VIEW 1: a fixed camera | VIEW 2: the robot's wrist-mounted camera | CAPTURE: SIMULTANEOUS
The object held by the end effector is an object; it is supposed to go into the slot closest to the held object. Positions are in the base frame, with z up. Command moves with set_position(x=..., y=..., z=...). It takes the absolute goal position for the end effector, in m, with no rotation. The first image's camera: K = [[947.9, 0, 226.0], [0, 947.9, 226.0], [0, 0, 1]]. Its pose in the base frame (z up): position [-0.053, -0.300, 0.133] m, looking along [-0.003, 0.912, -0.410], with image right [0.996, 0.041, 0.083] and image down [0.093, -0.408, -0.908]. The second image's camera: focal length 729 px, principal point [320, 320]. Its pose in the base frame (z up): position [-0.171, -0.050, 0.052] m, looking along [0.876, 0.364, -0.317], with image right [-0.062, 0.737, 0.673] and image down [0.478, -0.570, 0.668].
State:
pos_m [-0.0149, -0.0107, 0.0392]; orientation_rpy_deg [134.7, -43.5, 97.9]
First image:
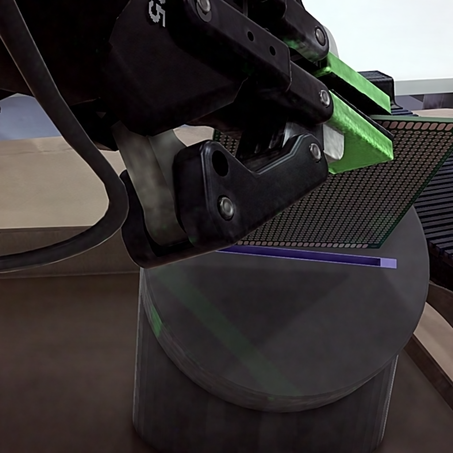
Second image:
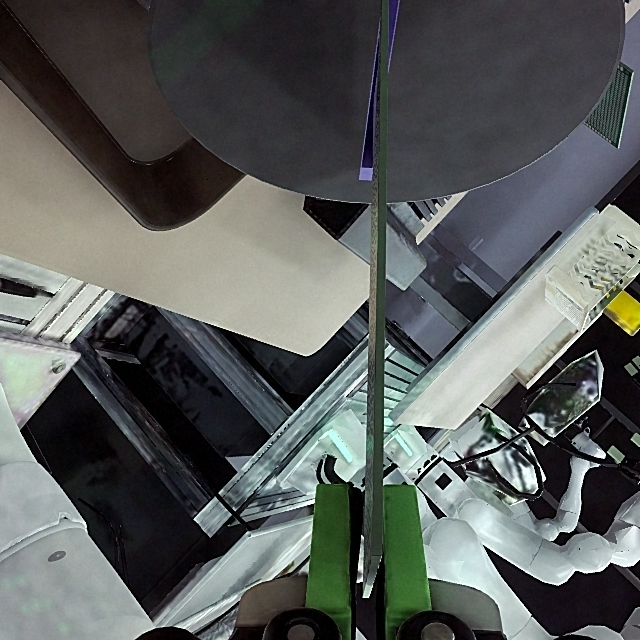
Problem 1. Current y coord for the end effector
-0.0107 m
